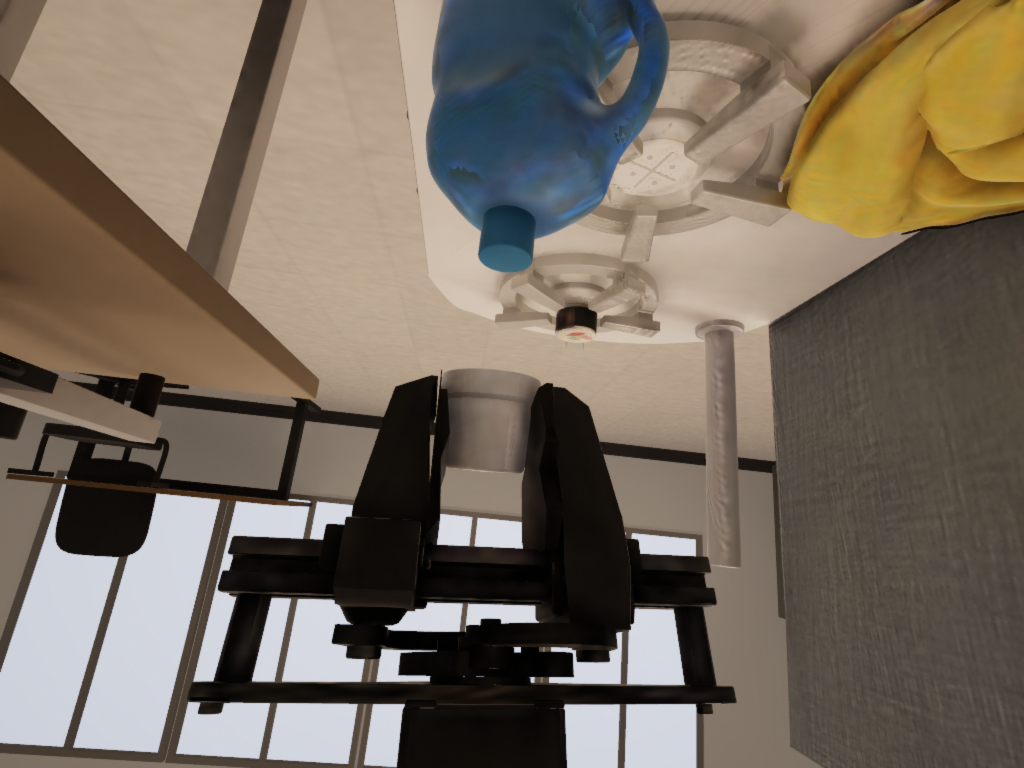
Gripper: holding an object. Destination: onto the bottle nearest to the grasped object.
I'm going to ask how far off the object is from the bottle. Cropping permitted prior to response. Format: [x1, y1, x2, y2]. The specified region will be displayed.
[350, 130, 740, 520]
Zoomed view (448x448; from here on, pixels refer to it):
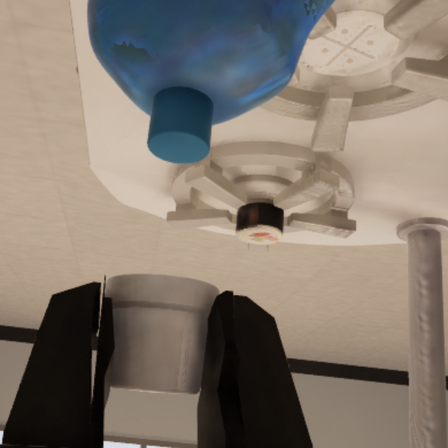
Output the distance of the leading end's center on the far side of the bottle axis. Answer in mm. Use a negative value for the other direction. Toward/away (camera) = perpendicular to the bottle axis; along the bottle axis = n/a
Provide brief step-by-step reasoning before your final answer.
Leading end at [163, 285], bottle at [178, 149]
Gap along the axis ≈ 35.4 mm
Pushed straight on, it lands at [178, 145]
Its miss has a component of 4.1 px toward the camera
Scale that way ≈ 2.08 px/mm
Offset = 4.1 / 2.08 = 2.0 mm
Answer: -2.0
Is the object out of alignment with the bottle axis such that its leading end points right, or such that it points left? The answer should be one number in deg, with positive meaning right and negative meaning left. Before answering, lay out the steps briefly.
Leading end at [163, 285]
20 mm back along its center line: [155, 374]
If it were straight, that would be at [153, 373]
The difference has a component of 2.2 px right
At about 4.6 px/mm, that's 2.2 / 4.6 = 0.5 mm
Its back end leans asin(0.5 / 20) = 1° that way, so its leading end points left
Answer: -1
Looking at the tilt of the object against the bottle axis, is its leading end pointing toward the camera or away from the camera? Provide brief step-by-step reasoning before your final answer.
If it were straight, the object would be seen about 74° from end-on
It's seen about 79° from end-on
Its back end leans 79 - 74 = 5° away from the camera, so its leading end points toward the camera
Answer: Toward
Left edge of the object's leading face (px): [106, 280]
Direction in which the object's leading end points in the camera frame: [0.08, -0.98, 0.18]
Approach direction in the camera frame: [0.10, -0.96, 0.26]
